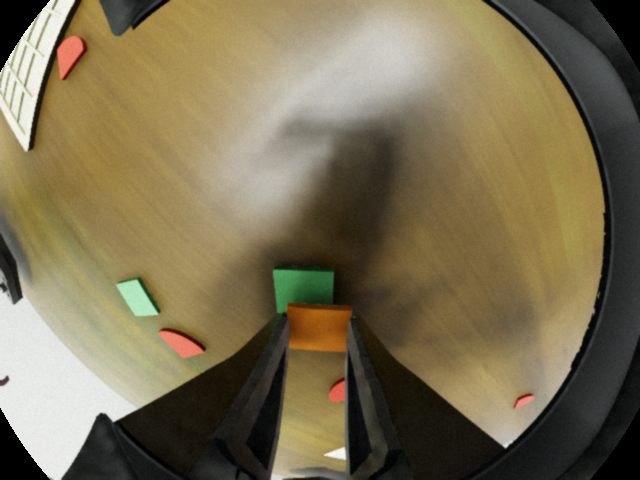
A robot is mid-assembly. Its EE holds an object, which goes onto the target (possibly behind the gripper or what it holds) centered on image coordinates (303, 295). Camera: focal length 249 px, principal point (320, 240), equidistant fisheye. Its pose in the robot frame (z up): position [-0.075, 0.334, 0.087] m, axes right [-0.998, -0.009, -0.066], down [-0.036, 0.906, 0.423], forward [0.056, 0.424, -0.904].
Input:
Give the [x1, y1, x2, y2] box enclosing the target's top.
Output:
[272, 269, 334, 318]

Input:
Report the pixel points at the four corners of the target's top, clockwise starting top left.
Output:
(272, 269), (334, 272), (332, 318), (277, 314)

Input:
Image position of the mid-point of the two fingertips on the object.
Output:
(318, 326)

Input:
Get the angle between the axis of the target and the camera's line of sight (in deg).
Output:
38.6°

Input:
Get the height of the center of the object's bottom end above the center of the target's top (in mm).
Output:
9.2 mm

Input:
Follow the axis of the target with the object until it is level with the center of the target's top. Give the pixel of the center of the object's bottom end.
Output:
(320, 311)

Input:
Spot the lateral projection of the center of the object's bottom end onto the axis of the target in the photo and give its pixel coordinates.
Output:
(300, 309)

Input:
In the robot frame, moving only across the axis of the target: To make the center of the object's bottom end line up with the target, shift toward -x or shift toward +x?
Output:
+x

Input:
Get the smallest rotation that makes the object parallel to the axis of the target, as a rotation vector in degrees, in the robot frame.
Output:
[1, 0, 0]

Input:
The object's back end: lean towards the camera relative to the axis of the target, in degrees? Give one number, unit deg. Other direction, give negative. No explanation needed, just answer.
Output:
-1.1

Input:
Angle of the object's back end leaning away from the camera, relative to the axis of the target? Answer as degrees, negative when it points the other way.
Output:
1.1

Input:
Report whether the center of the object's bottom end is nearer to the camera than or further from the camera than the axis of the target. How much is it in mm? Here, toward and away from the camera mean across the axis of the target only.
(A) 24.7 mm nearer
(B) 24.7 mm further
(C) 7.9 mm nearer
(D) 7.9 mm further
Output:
D

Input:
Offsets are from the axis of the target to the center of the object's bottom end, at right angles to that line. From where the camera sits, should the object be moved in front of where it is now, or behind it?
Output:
in front

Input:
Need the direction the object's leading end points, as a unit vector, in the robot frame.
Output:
[0.01, -0.02, -1.00]
